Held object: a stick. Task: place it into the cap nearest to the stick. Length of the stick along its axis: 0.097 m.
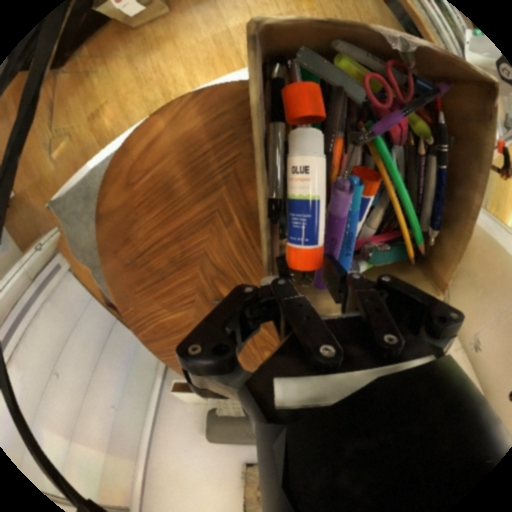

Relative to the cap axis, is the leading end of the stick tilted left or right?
right
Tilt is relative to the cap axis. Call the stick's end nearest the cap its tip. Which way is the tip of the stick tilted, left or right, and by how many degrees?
Right, 6.4 degrees
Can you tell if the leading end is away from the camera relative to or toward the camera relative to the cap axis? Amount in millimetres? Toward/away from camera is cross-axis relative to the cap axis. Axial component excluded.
Unclear from this view: somewhere between 5 mm toward and 8 mm away. I'd look again from closer, or from another side.
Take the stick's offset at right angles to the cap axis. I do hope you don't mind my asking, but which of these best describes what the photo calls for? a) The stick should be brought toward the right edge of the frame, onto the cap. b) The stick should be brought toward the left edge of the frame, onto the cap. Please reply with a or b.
a
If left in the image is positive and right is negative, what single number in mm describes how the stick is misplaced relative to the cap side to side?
+2 mm
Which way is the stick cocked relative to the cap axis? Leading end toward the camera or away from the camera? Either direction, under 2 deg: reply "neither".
away
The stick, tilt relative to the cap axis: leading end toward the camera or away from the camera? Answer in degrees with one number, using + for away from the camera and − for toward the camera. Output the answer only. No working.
5.2
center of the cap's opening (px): [306, 120]
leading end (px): [305, 131]
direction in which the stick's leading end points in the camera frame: [-0.03, -0.96, -0.27]
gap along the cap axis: 8 mm
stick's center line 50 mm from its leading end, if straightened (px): [315, 200]
